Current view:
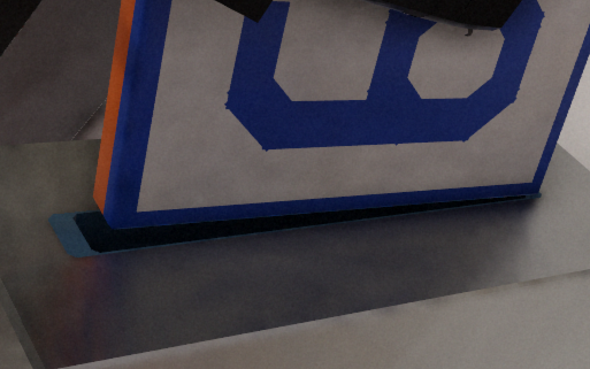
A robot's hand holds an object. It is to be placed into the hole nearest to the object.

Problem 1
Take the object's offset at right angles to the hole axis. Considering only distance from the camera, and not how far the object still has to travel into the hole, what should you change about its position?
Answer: Move it closer to the camera

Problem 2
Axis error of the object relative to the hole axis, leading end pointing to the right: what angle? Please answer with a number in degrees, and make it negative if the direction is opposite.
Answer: 0

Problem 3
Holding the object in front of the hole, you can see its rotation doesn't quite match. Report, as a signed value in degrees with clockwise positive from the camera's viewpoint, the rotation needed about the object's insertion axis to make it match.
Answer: -2 degrees

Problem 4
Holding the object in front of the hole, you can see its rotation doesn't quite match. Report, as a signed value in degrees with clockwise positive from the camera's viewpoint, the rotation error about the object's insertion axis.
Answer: +2 degrees

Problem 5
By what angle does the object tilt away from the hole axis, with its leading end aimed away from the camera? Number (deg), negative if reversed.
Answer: -1
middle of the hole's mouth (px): x=326, y=205
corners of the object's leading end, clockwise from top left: x=90, y=198, x=513, y=170, x=540, y=196, x=109, y=233
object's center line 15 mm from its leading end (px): x=364, y=107
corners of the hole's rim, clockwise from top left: x=70, y=214, x=498, y=168, x=529, y=197, x=93, y=253
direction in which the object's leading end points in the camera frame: [-0.28, 0.83, 0.48]
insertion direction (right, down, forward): [-0.28, 0.83, 0.49]

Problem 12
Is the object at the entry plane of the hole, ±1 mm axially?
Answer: yes
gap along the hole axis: 0.3 mm
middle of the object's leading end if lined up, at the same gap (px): x=326, y=203
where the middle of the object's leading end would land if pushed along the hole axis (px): x=339, y=199
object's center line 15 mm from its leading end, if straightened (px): x=363, y=108
